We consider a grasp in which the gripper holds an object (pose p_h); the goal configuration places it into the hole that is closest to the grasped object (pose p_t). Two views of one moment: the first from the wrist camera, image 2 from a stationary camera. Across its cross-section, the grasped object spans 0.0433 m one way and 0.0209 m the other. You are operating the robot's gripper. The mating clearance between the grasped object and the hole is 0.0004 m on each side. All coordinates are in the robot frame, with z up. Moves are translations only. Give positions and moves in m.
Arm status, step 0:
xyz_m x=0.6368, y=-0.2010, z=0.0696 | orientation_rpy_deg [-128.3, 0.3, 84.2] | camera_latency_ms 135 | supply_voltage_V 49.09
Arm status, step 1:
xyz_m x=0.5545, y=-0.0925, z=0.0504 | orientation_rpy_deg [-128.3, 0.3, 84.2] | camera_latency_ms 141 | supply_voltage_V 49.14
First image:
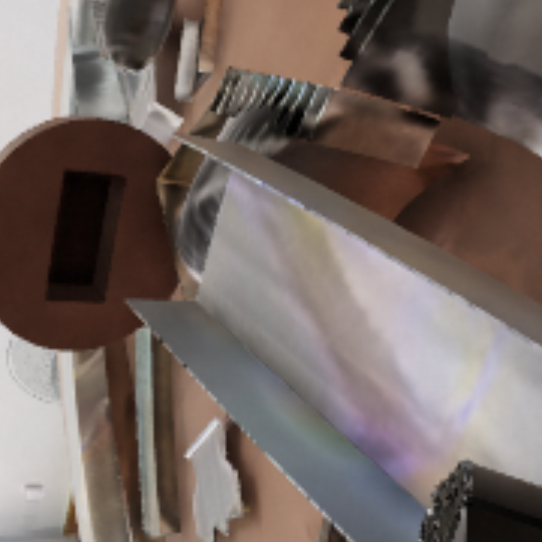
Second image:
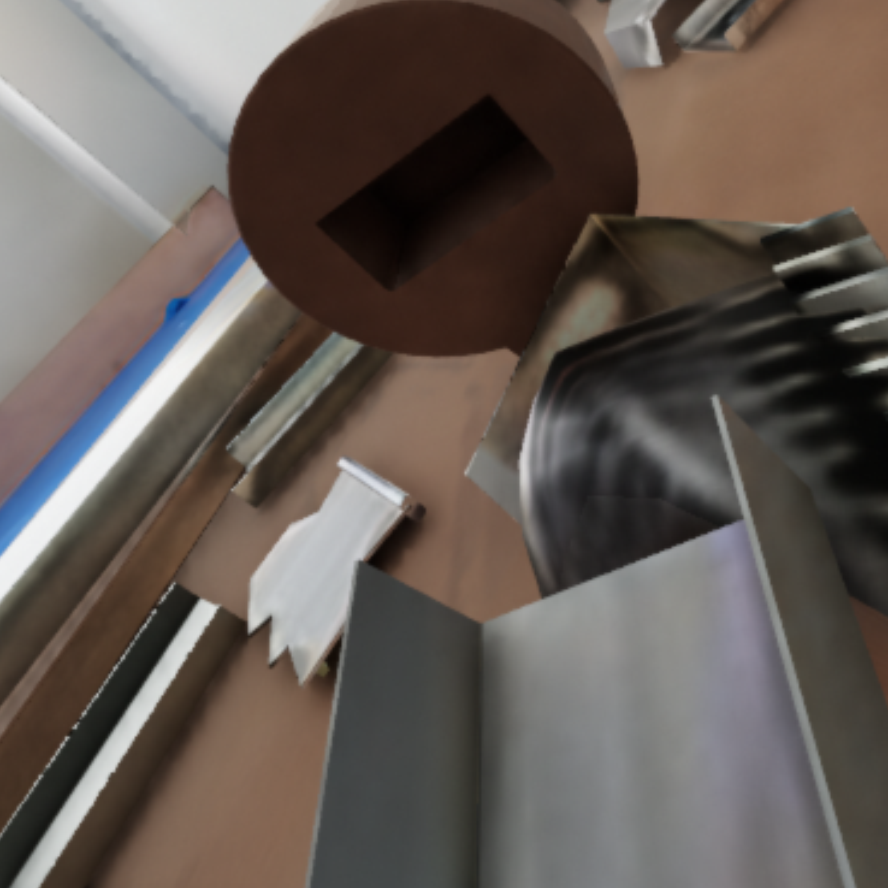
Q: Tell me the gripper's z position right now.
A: 0.0504 m

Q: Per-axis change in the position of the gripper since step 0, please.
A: x=-0.0823, y=0.1085, z=-0.0192
